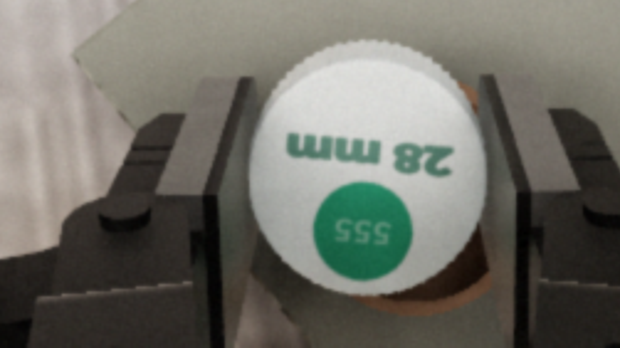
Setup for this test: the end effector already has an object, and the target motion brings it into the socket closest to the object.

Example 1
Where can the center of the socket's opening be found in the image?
(413, 189)
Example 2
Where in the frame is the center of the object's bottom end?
(368, 152)
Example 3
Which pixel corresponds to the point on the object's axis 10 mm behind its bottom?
(367, 169)
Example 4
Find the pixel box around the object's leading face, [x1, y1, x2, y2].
[255, 39, 481, 265]
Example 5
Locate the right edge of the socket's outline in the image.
(521, 189)
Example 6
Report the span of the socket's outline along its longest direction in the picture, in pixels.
219
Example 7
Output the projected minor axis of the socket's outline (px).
212
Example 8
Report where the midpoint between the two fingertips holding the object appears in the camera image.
(367, 163)
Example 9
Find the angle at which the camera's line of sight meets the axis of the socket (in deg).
8
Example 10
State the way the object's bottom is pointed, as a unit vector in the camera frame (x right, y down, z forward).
[0.01, 0.00, 1.00]
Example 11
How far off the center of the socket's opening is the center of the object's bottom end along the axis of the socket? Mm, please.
Unclear when looking along the axis: probably 14 to 33 mm. A side view would help.
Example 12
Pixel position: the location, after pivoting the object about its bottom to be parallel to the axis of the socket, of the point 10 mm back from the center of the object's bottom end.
(368, 139)
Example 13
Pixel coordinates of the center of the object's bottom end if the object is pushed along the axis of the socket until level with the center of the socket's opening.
(368, 172)
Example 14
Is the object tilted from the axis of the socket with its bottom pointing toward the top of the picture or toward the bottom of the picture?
Up
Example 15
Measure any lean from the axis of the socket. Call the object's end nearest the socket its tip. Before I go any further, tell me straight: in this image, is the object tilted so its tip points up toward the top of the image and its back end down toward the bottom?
Yes
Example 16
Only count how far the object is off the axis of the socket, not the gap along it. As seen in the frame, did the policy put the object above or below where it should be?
Above
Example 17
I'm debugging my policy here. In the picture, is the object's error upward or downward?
Upward
